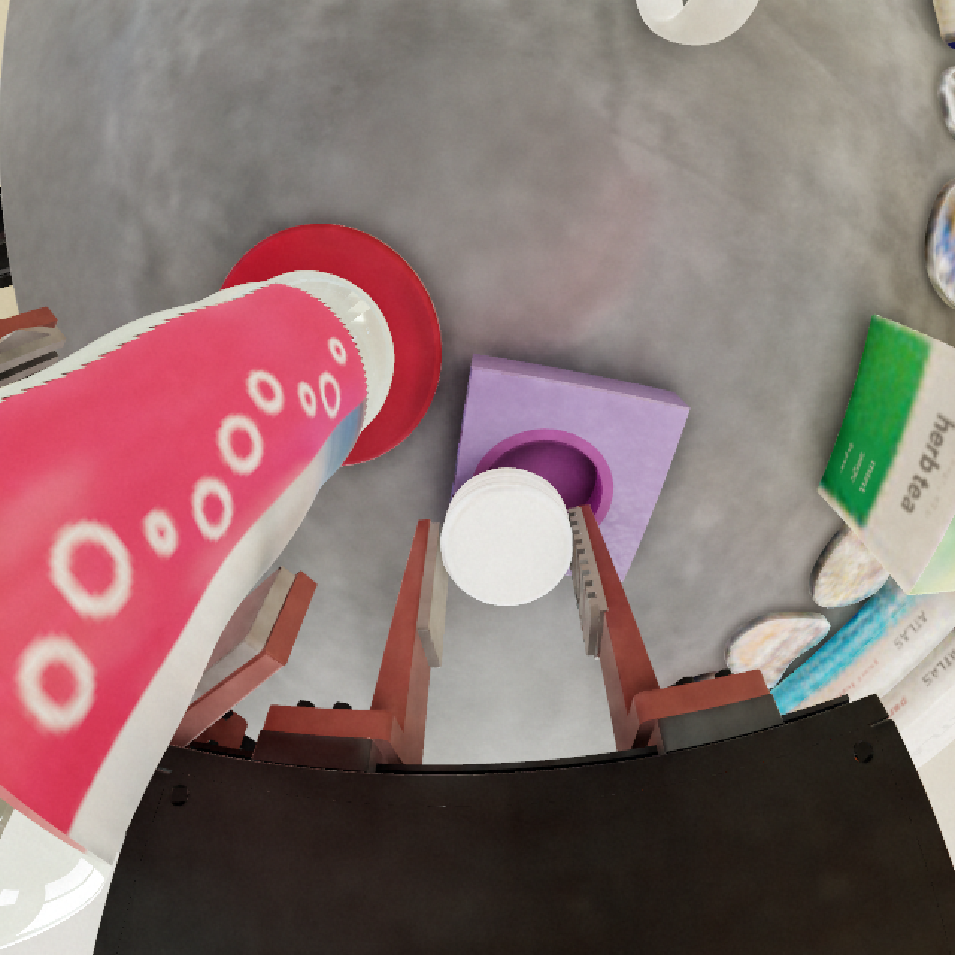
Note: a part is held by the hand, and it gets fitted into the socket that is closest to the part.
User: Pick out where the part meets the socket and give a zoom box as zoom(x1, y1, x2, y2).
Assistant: zoom(310, 280, 650, 620)
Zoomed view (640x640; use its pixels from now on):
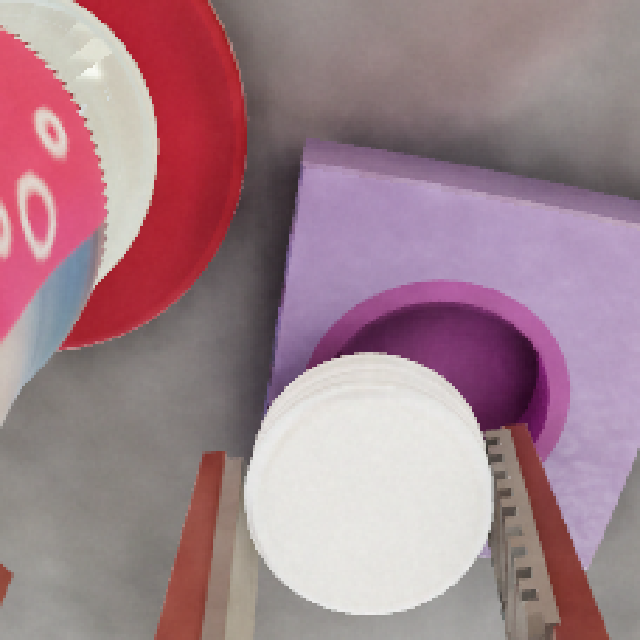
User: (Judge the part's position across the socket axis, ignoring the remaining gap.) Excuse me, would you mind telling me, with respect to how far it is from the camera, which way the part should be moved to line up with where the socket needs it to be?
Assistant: Nearer the camera
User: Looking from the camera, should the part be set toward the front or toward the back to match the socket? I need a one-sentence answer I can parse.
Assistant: It should be set toward the front.
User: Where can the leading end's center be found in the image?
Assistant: [370, 463]
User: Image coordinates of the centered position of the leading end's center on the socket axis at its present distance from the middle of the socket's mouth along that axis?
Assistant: [441, 443]
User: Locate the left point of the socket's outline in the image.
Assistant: [321, 417]
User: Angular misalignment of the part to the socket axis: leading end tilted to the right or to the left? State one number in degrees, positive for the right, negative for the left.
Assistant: 0
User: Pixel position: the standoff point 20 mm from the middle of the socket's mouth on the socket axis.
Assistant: [445, 470]
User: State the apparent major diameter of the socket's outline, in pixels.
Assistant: 229
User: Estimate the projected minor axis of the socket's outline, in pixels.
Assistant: 196
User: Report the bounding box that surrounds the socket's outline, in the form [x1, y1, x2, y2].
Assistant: [321, 301, 549, 498]
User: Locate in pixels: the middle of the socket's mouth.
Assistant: [436, 406]
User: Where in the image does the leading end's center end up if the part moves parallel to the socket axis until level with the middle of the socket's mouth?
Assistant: [368, 425]
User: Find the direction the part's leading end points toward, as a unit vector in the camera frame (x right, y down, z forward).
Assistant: [0.07, -0.29, 0.96]
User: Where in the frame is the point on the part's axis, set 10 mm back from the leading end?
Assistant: [369, 486]
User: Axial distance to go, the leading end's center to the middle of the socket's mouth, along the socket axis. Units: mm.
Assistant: 12 mm
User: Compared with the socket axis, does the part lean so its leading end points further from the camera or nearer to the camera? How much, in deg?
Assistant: 13° further
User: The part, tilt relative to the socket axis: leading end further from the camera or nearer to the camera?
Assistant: further
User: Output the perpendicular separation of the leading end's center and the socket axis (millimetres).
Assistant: 13
